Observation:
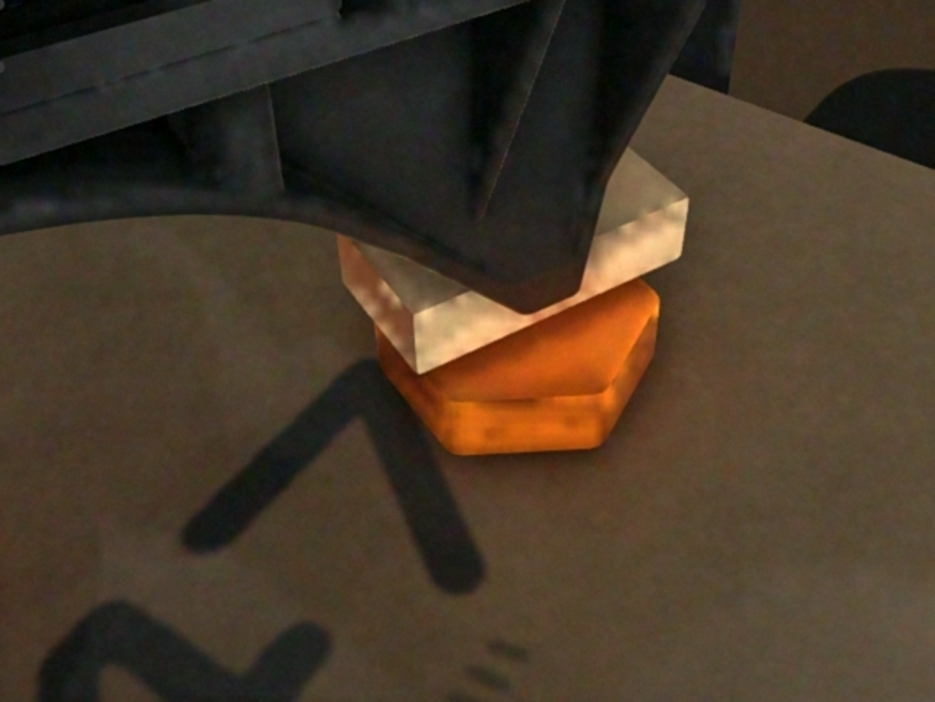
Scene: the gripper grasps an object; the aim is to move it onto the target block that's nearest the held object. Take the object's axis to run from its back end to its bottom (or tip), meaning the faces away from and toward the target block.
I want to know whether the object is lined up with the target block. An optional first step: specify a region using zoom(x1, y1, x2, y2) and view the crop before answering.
zoom(240, 70, 750, 580)
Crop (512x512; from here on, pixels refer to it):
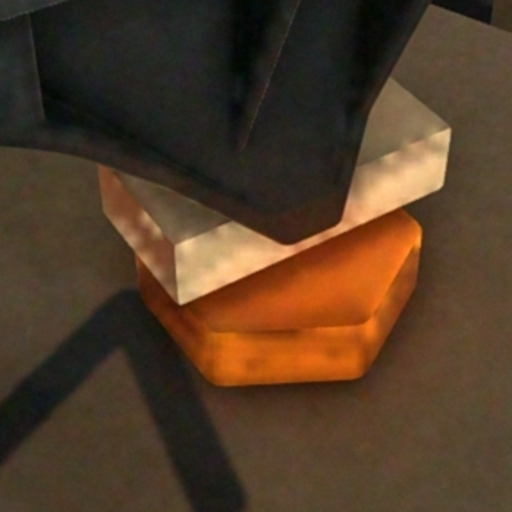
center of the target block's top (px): x=278, y=234
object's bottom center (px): x=274, y=201
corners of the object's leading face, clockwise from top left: x=101, y=213, x=355, y=110, x=445, y=189, x=178, y=309
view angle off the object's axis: 49 degrees
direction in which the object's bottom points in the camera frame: [0.02, 0.70, 0.71]
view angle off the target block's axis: 47 degrees
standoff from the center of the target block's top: 3.0 mm
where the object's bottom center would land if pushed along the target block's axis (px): x=274, y=213
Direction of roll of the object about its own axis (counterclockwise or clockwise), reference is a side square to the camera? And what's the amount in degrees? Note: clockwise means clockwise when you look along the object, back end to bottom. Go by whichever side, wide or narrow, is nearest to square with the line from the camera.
counterclockwise, 33 degrees
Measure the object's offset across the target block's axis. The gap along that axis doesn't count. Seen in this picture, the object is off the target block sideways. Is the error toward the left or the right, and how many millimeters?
Toward the left, 0.8 mm
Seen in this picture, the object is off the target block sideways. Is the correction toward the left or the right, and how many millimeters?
Toward the right, 0.8 mm
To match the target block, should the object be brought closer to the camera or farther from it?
Closer
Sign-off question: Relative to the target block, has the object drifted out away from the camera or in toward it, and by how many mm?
Out away from the camera, 5.8 mm
